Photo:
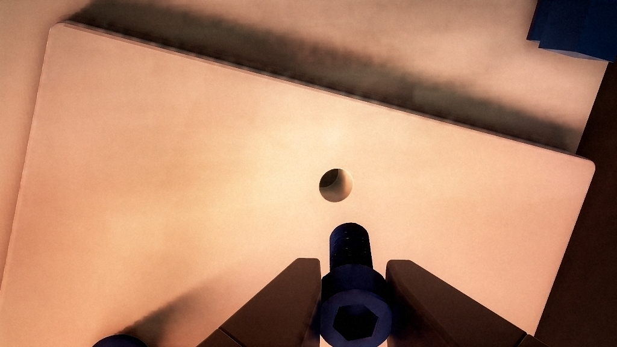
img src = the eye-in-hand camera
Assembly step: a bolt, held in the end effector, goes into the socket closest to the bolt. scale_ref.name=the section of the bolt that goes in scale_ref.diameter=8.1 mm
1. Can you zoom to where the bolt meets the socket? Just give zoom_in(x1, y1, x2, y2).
zoom_in(250, 110, 470, 330)
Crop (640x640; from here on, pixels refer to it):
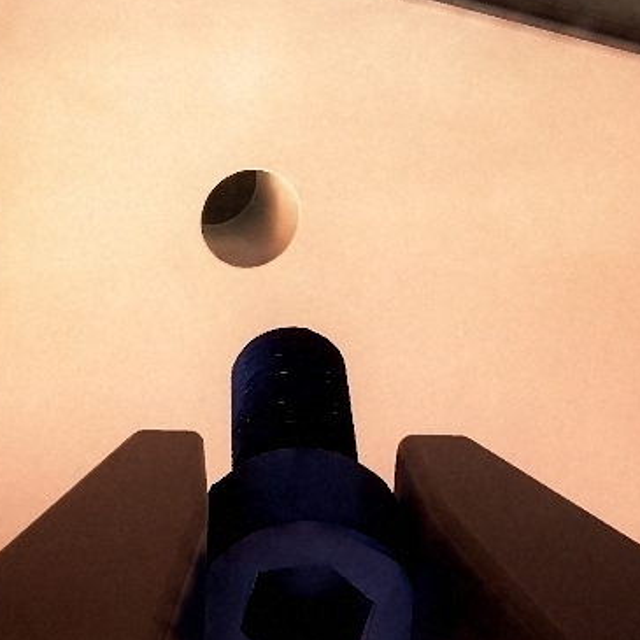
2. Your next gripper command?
Tilt the bolt's tail end 14.5 degrees right and 7.5 degrees up in the image, pivoting on its leading end. Move the bolt 7.5 mm right and 0.6 mm up in the image. Then slide it straight in.
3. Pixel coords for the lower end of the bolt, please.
(288, 374)
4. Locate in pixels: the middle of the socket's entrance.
(250, 219)
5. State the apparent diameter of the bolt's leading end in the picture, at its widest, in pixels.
116 px
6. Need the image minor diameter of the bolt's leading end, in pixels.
102 px
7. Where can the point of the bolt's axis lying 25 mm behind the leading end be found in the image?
(303, 582)
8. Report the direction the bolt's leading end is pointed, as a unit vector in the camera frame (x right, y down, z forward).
[0.03, -0.38, 0.92]
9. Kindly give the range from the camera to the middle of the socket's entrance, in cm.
16.3 cm
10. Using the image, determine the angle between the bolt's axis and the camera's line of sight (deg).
28.3 degrees
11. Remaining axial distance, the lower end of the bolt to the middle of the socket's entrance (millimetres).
36.6 mm
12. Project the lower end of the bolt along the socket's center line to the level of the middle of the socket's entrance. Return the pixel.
(169, 231)
